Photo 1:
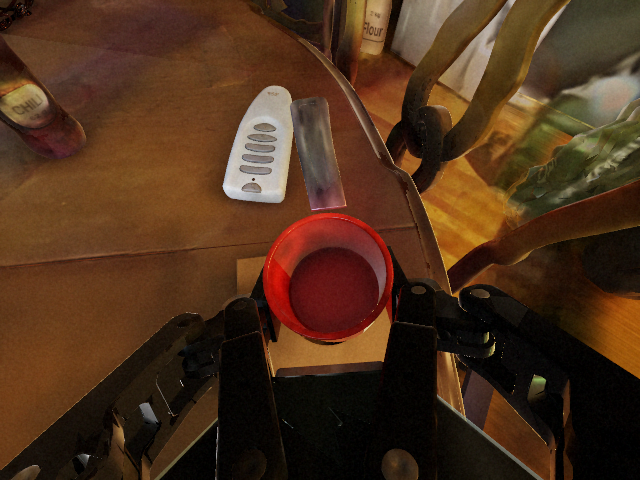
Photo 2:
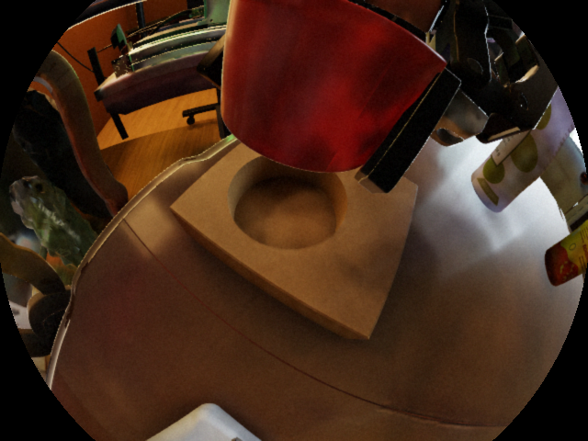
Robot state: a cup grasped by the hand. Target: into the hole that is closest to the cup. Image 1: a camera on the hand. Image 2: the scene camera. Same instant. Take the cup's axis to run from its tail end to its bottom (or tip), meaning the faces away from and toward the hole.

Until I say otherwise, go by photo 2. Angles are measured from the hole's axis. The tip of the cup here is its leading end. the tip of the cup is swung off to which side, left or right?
left
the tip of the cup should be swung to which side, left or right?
right
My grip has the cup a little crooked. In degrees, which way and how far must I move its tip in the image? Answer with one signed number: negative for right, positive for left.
-10°
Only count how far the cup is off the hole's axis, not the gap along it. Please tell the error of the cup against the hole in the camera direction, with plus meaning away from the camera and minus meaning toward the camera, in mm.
+3 mm
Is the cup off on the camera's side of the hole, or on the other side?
the other side
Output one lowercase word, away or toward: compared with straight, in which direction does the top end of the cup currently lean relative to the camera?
toward
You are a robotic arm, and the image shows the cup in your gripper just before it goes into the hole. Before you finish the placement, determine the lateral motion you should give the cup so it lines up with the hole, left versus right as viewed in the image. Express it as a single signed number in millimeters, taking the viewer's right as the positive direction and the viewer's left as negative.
-1 mm
